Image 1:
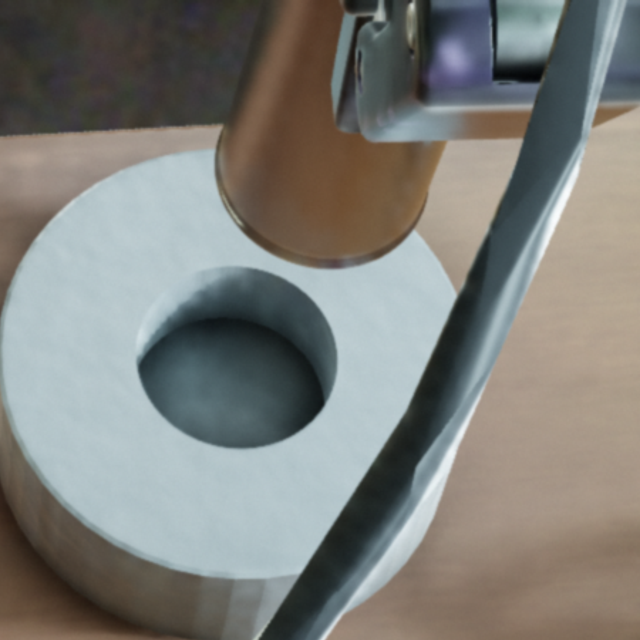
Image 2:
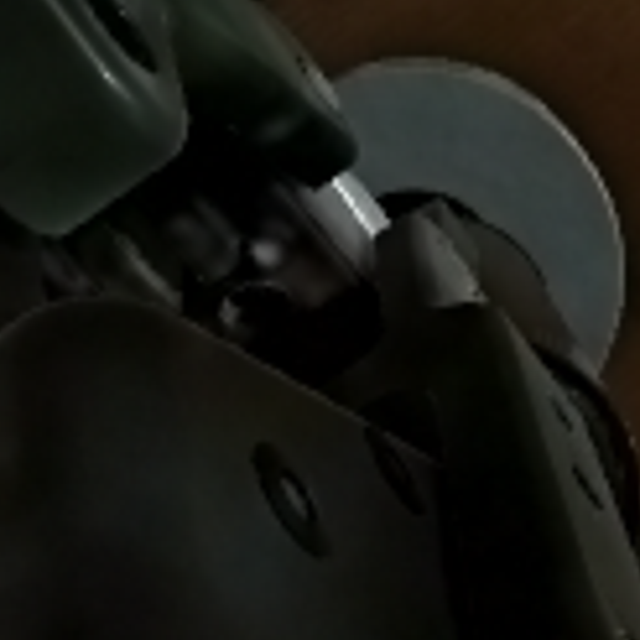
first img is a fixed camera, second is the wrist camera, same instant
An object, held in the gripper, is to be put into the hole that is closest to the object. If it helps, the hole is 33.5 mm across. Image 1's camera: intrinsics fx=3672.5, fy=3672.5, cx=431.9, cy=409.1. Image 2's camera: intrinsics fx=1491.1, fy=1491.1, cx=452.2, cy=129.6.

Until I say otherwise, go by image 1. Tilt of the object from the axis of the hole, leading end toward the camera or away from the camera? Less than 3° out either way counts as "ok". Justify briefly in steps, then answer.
If it were straight, the object would be seen about 29° from end-on
It's seen about 30° from end-on
Its tail end leans 30 - 29 = 1° away from the camera, so its leading end points toward the camera
=> ok
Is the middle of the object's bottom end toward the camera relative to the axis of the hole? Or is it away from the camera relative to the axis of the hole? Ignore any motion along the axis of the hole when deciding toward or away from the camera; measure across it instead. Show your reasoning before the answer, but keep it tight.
Image 1: leading end at [321, 173], hole at [237, 356]
Image 2: leading end at [440, 323], hole at [414, 277]
Let g be the gap along the axis, d the offset away from image 1's camera, and s the offset to the right in image 1
s ≈ 7.0 mm
In image 1 it looks 29.7 mm out along the axis: 0.44 g + 0.9 d - 0.01 s = 29.7
In image 2 it looks 6.2 mm out along the axis: 0.21 g - 0.88 d - 0.43 s = 6.2
Solving: g = 59.9 mm, d = 3.8 mm
=> away
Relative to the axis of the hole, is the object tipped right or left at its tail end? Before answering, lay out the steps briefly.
Leading end at [321, 173]
10 mm back along its center line: [332, 142]
If it were straight, that would be at [328, 142]
The difference has a component of 3.5 px right
At about 6.71 px/mm, that's 3.5 / 6.71 = 0.5 mm
Its tail end leans asin(0.5 / 10) = 3° that way, so its leading end points left
=> right
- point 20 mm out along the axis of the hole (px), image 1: [247, 302]
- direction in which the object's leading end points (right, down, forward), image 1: [-0.19, 0.42, 0.89]
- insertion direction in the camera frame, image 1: [-0.13, 0.42, 0.90]
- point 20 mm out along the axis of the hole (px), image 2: [411, 301]
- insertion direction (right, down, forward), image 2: [0.00, -0.11, 0.99]
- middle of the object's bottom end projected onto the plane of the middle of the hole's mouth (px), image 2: [442, 246]
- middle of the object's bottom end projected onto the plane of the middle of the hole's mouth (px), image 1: [282, 345]
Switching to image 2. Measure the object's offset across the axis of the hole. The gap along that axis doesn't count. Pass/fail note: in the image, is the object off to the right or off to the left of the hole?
Off to the right
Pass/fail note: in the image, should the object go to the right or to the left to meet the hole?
To the left
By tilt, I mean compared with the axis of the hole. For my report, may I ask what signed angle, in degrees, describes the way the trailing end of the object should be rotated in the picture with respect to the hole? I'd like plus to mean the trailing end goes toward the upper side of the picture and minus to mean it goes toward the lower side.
-2°
